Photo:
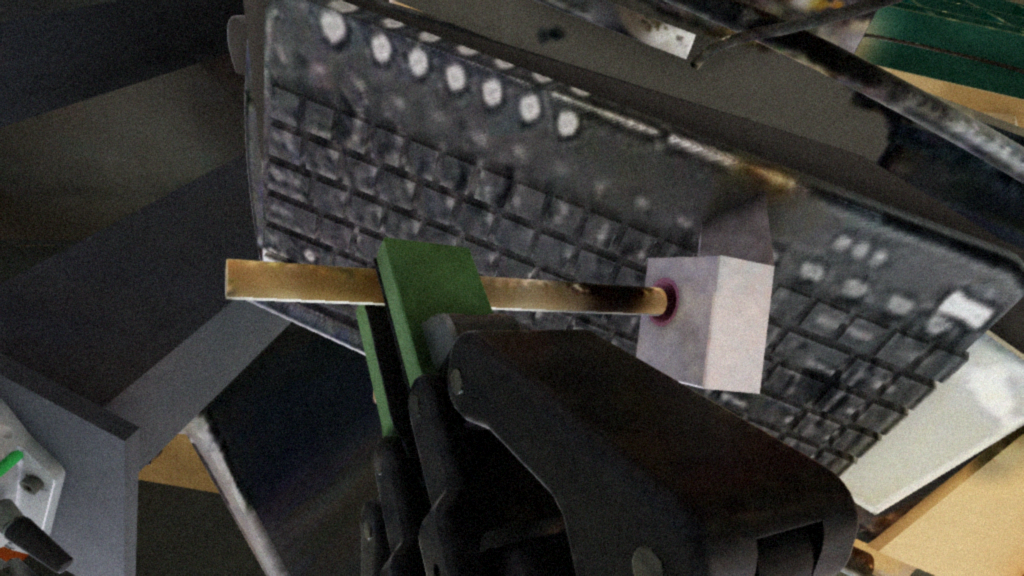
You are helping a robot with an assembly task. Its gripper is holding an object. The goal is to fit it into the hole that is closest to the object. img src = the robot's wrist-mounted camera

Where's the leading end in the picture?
(657, 301)

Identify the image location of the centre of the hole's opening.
(662, 301)

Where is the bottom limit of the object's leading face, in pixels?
(656, 315)

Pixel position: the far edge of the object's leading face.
(648, 300)

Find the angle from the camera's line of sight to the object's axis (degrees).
48°

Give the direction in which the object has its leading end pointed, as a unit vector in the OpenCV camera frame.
[0.87, 0.05, 0.48]

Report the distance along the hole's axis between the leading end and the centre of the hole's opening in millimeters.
4.1 mm

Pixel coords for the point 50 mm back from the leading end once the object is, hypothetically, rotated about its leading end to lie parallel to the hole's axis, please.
(515, 279)

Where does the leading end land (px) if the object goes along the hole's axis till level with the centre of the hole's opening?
(668, 303)

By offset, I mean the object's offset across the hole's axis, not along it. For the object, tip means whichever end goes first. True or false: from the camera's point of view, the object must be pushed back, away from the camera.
True

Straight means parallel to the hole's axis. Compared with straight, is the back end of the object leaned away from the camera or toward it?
Toward the camera

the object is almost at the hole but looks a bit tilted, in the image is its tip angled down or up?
its tip is angled up.
